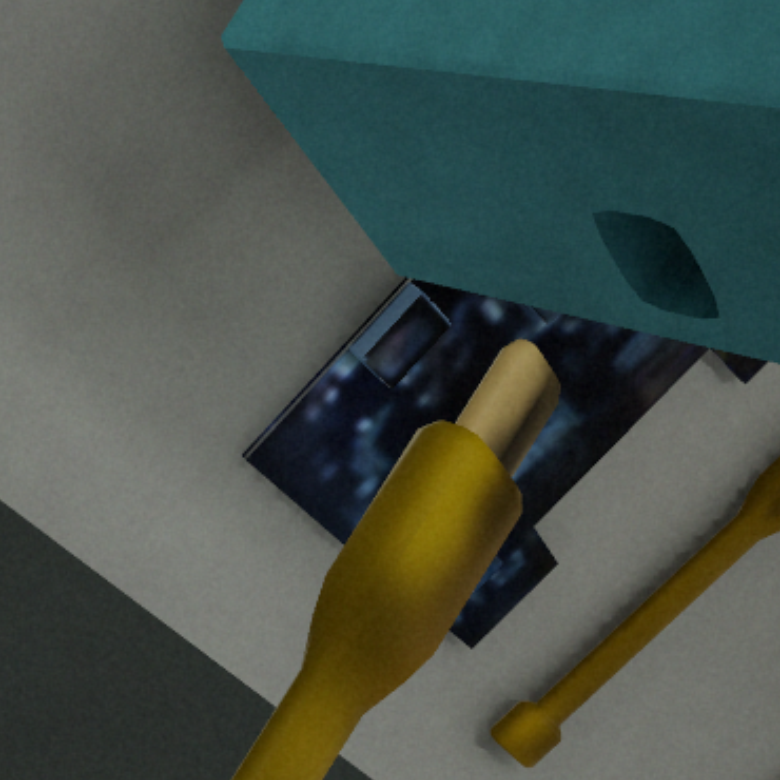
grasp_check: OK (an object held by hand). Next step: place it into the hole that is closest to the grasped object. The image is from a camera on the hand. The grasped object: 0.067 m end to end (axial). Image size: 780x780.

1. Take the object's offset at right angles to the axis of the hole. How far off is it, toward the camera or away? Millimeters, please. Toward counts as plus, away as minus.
+7.7 mm

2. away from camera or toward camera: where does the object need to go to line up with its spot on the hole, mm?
away from camera, 7.7 mm

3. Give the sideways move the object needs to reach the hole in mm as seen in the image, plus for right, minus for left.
+3.2 mm

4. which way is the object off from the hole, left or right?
left

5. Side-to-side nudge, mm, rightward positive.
3.2 mm
